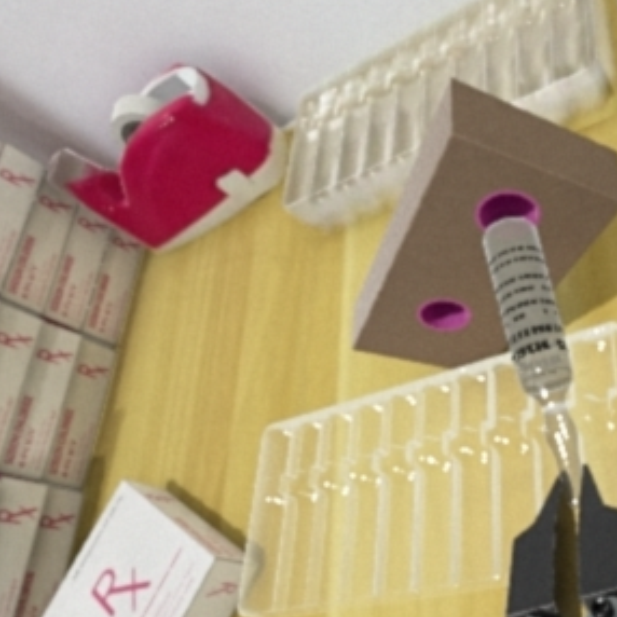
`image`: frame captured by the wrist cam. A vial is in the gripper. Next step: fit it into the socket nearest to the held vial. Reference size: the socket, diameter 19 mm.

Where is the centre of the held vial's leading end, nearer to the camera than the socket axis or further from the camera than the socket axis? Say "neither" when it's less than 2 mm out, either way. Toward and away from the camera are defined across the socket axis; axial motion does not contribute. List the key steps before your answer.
Leading end at (508, 231), socket at (508, 215)
Gap along the axis ≈ 4.2 mm
Pushed straight in, it lands at (507, 221)
Its miss has a component of 6.2 px further from the camera
Scale that way ≈ 2.23 px/mm
Offset = 6.2 / 2.23 = 2.8 mm
Answer: Further

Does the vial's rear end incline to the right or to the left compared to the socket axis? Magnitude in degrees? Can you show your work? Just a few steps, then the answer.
Leading end at (508, 231)
50 mm back along its center line: (545, 374)
If it were straight, that would be at (517, 363)
The difference has a component of 28.2 px to the right
At about 3.29 px/mm, that's 28.2 / 3.29 = 8.6 mm
Its rear end leans asin(8.6 / 50) = 10° that way, so its leading end points to the left
Answer: Right, 10°

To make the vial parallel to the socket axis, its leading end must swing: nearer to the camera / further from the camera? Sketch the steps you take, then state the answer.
If it were straight, the vial would be seen about 48° from end-on
It's seen about 61° from end-on
Its rear end leans 61 - 48 = 13° further from the camera, so its leading end points nearer to the camera
Answer: Further
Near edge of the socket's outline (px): (506, 193)
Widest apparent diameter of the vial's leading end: 54 px
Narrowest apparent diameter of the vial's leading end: 28 px
